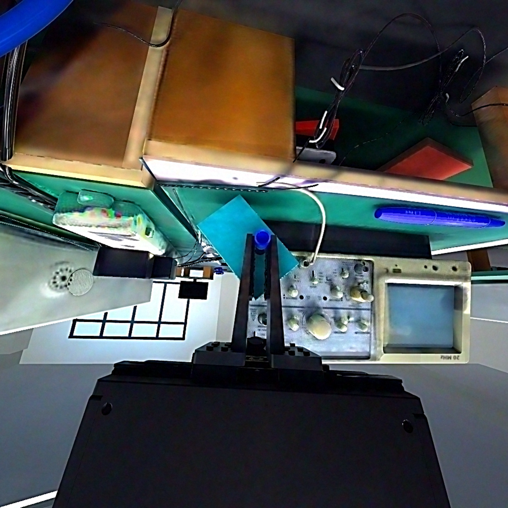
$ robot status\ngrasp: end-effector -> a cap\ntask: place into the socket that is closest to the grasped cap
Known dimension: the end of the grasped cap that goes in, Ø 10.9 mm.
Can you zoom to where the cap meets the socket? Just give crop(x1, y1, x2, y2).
crop(200, 190, 300, 290)
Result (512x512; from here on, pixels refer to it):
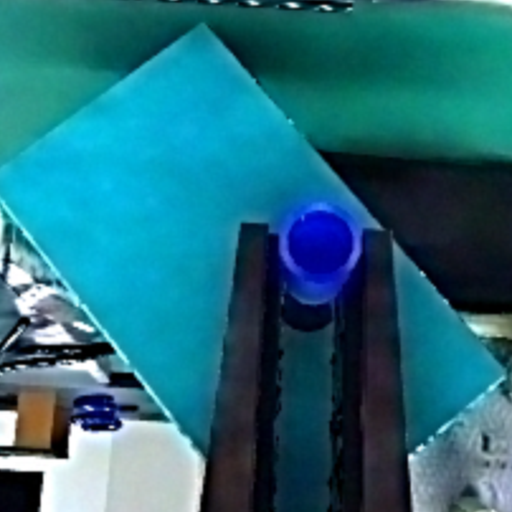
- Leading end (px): (312, 278)
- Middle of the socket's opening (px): (307, 299)
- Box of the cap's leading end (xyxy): [285, 251, 340, 306]
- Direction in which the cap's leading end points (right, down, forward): [0.01, 0.13, 0.99]
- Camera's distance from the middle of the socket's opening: 15.2 cm
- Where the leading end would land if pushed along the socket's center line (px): (307, 299)
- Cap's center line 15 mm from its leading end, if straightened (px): (319, 253)
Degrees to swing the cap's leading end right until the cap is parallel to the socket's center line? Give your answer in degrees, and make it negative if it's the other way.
-1
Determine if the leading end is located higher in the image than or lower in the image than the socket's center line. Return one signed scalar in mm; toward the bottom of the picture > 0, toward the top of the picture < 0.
0.1
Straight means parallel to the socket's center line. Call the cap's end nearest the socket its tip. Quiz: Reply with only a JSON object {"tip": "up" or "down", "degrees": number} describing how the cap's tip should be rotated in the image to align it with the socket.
{"tip": "down", "degrees": 4}
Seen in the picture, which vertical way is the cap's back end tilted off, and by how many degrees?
Down, 4°
